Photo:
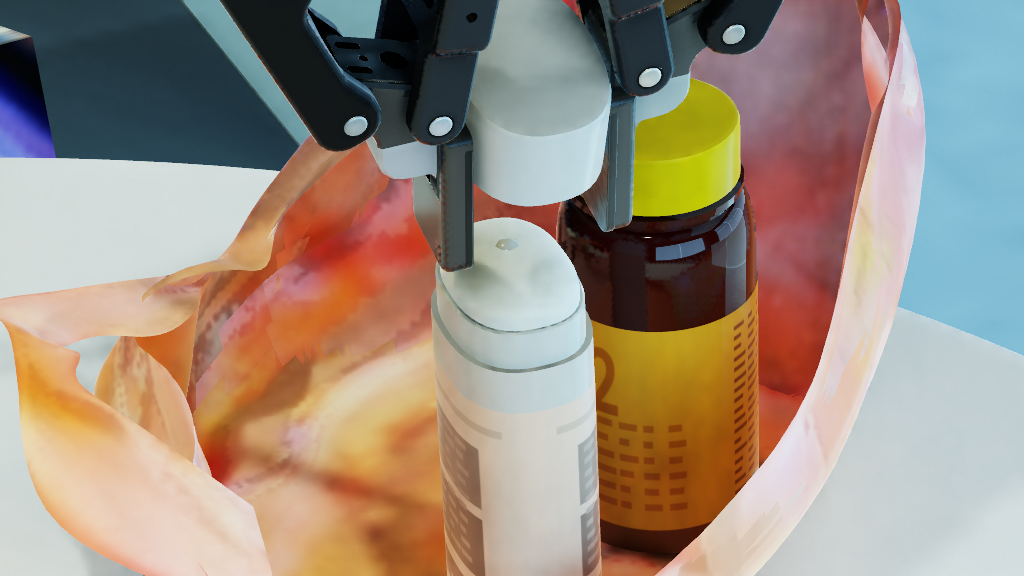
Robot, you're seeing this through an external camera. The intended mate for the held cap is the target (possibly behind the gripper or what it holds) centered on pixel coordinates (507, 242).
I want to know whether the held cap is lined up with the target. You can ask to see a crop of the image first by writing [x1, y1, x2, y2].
[310, 0, 720, 410]
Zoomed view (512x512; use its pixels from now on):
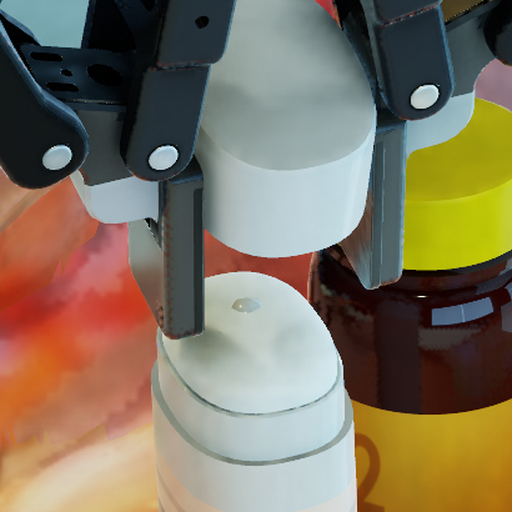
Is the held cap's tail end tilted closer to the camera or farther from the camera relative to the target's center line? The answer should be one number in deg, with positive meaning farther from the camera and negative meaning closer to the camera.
-17
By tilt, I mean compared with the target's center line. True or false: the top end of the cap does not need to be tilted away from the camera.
False
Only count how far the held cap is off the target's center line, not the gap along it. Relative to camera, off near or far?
Near
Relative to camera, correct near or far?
Far
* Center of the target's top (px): [247, 302]
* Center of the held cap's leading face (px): [260, 159]
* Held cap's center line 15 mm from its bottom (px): [267, 97]
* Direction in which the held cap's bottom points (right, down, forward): [-0.07, 0.65, 0.76]
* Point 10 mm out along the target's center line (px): [244, 252]
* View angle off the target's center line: 58 degrees
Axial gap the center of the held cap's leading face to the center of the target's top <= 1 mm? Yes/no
No
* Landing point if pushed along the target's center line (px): [267, 310]
